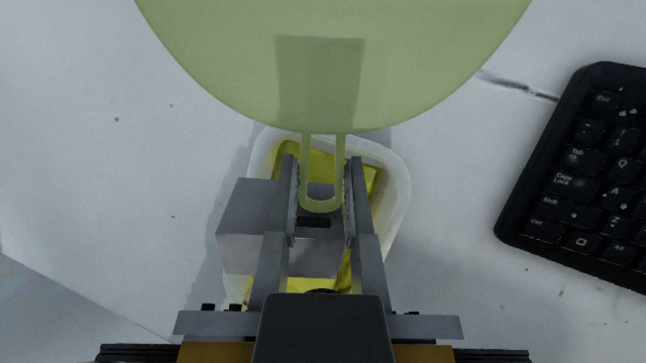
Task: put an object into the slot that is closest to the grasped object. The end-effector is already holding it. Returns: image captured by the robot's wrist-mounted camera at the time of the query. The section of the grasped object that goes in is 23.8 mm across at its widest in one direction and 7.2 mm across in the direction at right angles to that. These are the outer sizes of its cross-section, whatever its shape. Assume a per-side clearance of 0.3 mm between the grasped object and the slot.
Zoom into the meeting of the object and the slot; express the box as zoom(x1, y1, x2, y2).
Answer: zoom(210, 40, 450, 280)
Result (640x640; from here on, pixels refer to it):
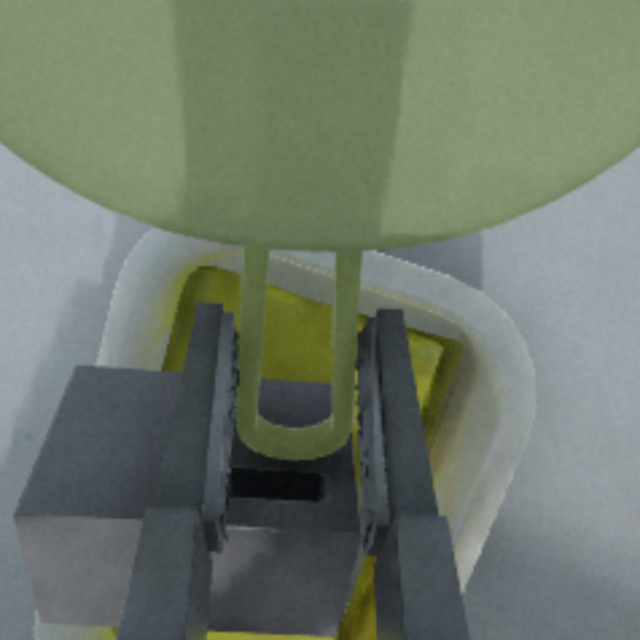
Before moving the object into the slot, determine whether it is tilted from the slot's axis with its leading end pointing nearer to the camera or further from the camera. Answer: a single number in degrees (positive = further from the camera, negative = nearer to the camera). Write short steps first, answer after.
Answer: If it were straight, the object would be seen about 45° from end-on
It's seen about 39° from end-on
Its rear end leans 45 - 39 = 6° nearer to the camera, so its leading end points further from the camera
Answer: 6
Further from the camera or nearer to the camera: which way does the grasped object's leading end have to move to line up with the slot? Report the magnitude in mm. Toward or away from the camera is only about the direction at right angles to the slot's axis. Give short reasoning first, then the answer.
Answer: Leading end at [292, 450], slot at [266, 483]
Gap along the axis ≈ 1.8 mm
Pushed straight in, it lands at [292, 456]
Its miss has a component of 30.4 px further from the camera
Scale that way ≈ 3.53 px/mm
Offset = 30.4 / 3.53 = 8.6 mm
Answer: nearer, 8.6 mm
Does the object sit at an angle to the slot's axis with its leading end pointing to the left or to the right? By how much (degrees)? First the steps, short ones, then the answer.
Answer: Leading end at [292, 450]
50 mm back along its center line: [301, 252]
If it were straight, that would be at [322, 238]
The difference has a component of 19.2 px to the left
At about 6.15 px/mm, that's 19.2 / 6.15 = 3.1 mm
Its rear end leans asin(3.1 / 50) = 4° that way, so its leading end points to the right
Answer: right, 4°
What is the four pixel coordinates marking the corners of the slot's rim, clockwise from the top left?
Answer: [207, 465], [324, 473], [326, 502], [203, 495]
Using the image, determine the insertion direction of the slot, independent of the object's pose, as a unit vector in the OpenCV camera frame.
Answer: [-0.11, 0.77, 0.63]
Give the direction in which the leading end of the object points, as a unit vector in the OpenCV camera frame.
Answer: [-0.04, 0.71, 0.70]
